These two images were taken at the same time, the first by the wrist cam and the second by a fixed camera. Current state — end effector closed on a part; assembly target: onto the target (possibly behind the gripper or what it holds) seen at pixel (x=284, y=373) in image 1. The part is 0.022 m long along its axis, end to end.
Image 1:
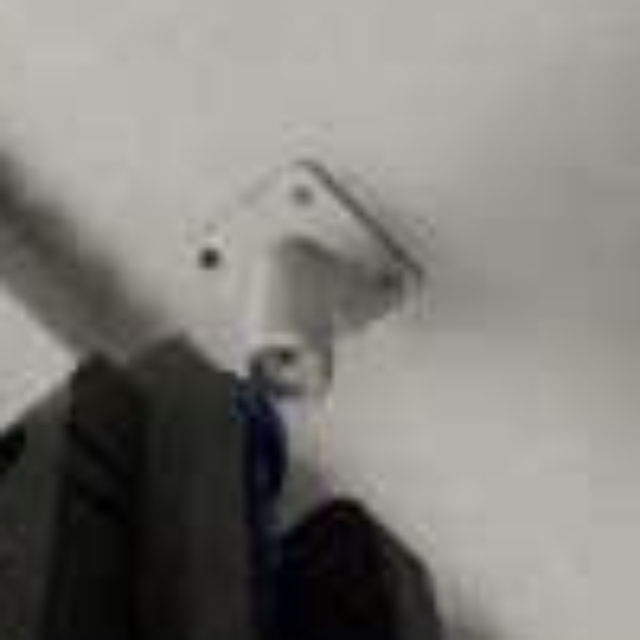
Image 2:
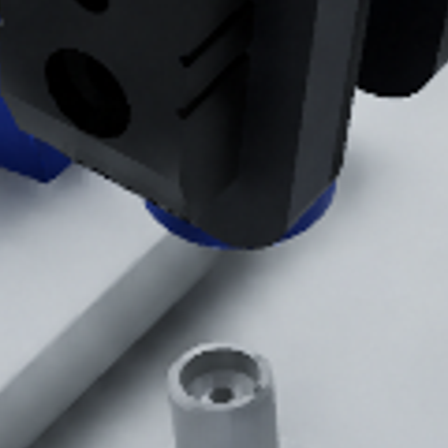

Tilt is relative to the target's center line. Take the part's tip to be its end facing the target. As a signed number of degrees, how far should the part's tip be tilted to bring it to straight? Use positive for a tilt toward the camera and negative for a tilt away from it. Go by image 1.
+3°
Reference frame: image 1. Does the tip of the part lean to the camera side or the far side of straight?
It leans to the far side, by 3°.
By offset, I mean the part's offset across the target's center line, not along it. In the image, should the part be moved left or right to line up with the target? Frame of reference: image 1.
Right
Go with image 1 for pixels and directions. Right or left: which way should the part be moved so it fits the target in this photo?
right
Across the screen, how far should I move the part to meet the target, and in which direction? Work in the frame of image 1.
6.2 mm to the right
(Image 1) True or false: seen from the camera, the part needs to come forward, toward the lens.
False
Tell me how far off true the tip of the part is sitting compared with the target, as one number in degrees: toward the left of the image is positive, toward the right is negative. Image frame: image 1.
4°
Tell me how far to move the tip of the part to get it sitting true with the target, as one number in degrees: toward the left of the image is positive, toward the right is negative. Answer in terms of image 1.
-4°
